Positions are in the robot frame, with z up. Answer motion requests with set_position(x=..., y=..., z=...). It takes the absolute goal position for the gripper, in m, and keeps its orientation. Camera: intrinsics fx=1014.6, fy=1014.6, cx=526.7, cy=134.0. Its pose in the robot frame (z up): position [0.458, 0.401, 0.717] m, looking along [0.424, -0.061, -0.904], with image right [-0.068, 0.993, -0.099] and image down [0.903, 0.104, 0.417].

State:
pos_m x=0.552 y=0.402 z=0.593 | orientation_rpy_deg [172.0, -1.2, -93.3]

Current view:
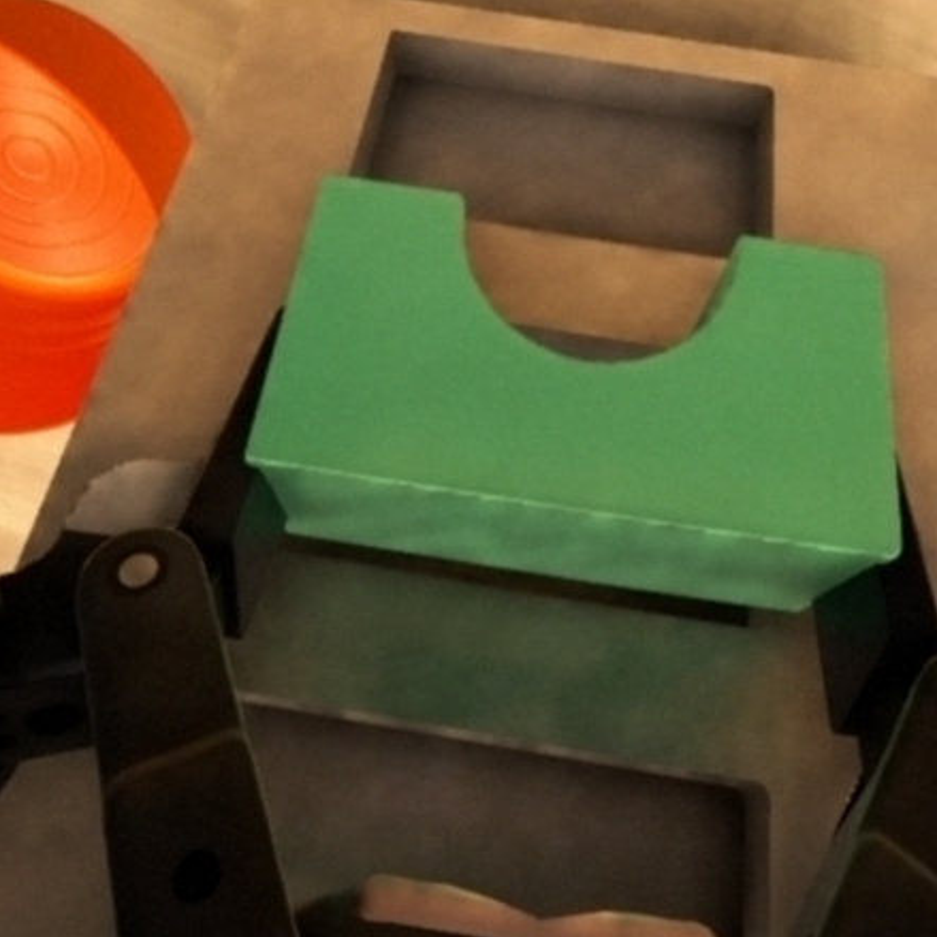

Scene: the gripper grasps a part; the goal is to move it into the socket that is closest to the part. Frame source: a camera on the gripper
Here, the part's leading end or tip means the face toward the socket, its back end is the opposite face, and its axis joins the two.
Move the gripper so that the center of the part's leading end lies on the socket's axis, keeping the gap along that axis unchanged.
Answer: set_position(x=0.552, y=0.397, z=0.594)
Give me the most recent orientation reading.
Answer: [172.0, -1.2, -93.3]
